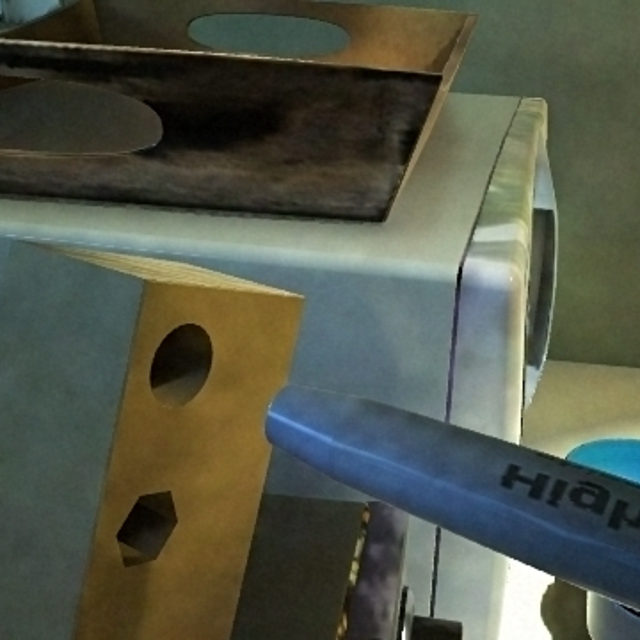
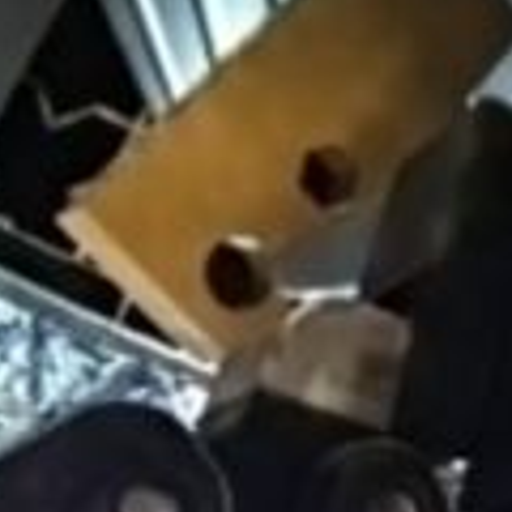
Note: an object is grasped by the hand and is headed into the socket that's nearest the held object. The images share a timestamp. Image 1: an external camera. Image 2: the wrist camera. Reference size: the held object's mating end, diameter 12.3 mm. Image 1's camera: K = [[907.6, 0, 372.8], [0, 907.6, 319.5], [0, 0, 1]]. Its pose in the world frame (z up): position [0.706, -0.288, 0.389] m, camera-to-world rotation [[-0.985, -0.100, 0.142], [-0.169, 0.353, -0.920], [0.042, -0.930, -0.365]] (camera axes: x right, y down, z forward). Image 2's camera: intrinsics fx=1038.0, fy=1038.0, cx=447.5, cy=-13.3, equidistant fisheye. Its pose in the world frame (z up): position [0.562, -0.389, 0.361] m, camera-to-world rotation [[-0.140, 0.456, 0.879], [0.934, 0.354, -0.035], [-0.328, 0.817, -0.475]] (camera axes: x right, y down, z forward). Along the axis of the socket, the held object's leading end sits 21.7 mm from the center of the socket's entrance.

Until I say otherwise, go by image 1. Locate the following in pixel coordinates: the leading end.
(282, 414)

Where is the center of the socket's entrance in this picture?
(182, 365)

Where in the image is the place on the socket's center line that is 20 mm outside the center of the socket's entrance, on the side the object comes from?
(281, 401)

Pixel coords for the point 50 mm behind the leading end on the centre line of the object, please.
(620, 539)

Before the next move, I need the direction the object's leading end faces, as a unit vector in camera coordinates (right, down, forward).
[-0.86, -0.26, 0.45]

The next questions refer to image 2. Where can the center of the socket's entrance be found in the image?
(240, 273)

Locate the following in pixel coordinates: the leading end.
(293, 270)

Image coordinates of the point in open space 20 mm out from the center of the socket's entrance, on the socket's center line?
(278, 270)

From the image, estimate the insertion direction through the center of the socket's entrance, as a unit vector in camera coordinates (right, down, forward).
[-0.50, 0.27, 0.82]

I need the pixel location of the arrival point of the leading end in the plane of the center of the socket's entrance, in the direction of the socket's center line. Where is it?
(250, 274)

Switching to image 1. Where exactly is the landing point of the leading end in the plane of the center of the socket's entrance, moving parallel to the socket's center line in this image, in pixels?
(174, 374)

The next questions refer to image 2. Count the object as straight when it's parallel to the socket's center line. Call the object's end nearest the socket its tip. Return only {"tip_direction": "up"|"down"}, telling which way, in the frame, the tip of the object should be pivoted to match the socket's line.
{"tip_direction": "up"}

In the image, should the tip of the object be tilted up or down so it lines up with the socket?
up

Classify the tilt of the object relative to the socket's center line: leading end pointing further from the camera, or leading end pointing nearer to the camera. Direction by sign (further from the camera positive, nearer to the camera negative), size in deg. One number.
1

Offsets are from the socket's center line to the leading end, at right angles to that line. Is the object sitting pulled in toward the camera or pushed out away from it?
Pushed out away from the camera, 2.0 mm.

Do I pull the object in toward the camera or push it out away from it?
Pull it in toward the camera, 2.0 mm.

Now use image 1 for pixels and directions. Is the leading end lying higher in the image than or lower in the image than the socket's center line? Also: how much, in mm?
lower, 1.7 mm
